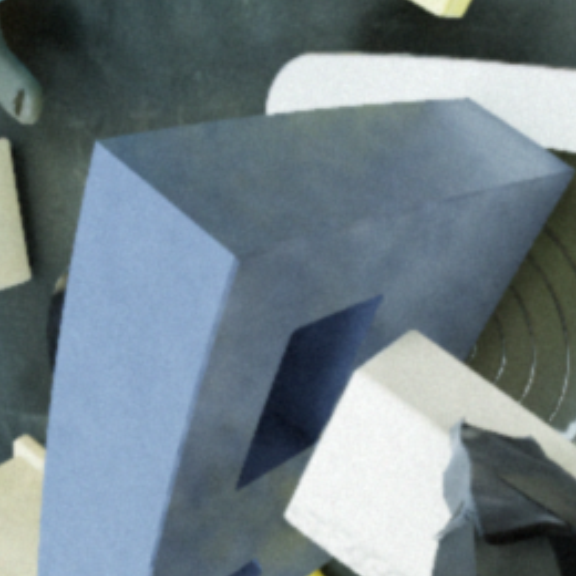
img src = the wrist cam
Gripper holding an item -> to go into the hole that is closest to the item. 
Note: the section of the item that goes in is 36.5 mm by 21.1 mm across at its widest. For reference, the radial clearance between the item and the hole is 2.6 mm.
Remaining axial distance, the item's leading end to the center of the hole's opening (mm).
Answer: 13.3 mm
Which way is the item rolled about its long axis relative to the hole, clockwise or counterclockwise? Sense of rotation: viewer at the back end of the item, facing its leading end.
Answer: clockwise
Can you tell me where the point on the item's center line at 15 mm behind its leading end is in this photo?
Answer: (412, 473)
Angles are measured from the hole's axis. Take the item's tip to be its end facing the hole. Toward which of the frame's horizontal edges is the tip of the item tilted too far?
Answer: Toward the bottom edge
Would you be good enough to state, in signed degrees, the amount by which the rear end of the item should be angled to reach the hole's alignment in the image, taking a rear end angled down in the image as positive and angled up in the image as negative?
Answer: +4.4°
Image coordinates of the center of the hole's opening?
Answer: (306, 394)
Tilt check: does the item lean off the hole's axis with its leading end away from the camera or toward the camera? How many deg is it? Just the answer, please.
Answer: toward, 6.9 degrees
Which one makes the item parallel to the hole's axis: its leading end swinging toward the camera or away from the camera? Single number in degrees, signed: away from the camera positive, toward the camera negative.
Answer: 6.9
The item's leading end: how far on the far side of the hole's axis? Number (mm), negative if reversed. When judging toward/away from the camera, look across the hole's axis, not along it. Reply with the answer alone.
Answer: -10.2
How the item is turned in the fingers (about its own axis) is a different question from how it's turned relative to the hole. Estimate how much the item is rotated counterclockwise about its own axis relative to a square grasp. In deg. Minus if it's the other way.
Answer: 1.3
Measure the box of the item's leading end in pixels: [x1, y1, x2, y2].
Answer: [280, 325, 413, 519]
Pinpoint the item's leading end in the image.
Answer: (344, 423)
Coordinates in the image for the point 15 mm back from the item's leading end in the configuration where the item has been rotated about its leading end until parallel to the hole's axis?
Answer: (407, 477)
